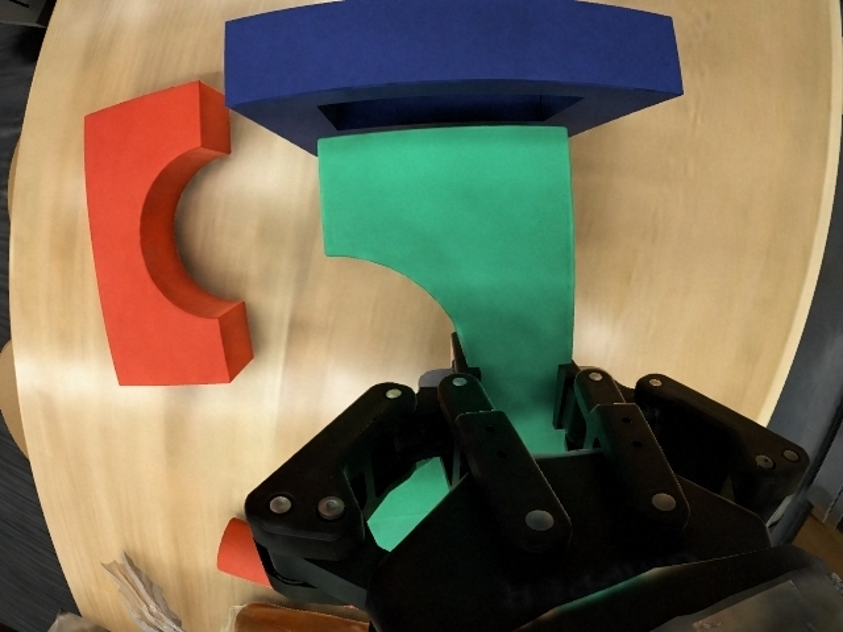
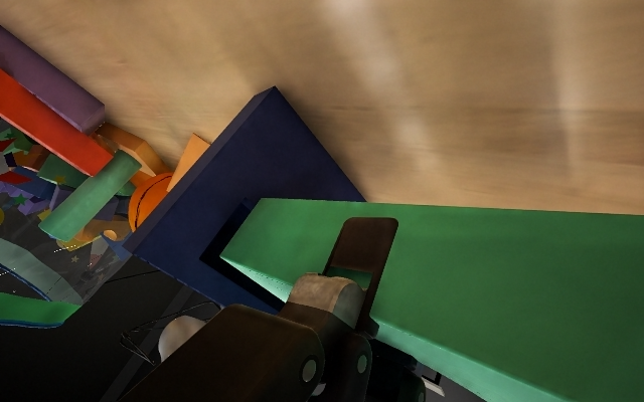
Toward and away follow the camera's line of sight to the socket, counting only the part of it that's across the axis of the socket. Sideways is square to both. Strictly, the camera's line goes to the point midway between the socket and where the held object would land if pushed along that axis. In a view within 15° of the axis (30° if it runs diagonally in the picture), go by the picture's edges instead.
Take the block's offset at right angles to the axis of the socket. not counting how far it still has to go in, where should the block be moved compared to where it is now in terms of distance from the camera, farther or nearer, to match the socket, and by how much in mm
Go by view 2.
nearer, 4.1 mm
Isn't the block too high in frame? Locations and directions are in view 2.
Yes
